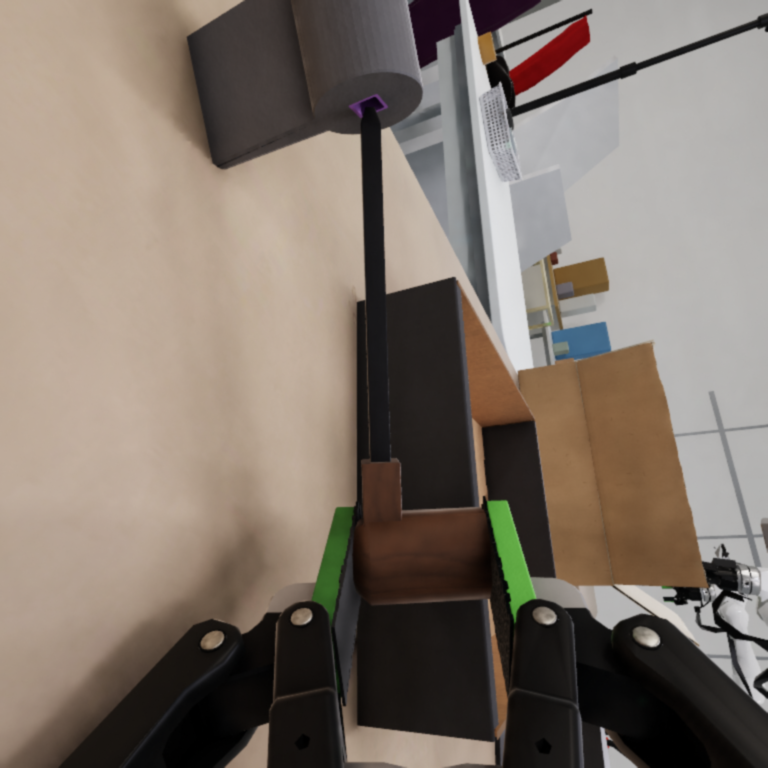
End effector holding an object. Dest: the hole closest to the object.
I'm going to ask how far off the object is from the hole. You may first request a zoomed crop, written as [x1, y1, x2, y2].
[300, 40, 460, 200]
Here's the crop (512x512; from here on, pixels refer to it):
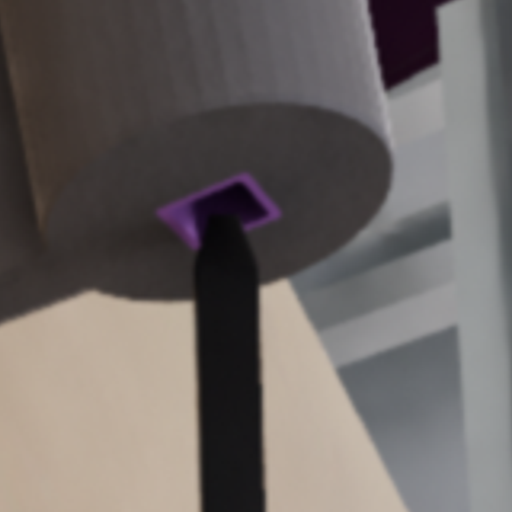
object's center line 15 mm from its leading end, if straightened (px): [253, 379]
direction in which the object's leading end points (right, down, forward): [-0.03, -1.00, 0.03]
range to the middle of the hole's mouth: 16.8 cm
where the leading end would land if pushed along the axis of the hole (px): [222, 214]
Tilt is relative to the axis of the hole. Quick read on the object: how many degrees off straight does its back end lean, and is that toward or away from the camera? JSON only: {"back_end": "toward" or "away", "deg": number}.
{"back_end": "toward", "deg": 5}
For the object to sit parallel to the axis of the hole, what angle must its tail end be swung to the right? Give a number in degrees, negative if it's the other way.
9
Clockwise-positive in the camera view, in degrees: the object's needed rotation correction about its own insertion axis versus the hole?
-25°
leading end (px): [223, 221]
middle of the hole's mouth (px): [219, 213]
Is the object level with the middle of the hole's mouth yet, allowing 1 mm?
yes
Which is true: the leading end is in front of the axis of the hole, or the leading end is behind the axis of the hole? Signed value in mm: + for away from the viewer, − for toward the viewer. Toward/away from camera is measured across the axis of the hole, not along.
0.3
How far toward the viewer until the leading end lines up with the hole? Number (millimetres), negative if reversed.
0.3
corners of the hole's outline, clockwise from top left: [167, 211], [241, 180], [271, 215], [199, 244]
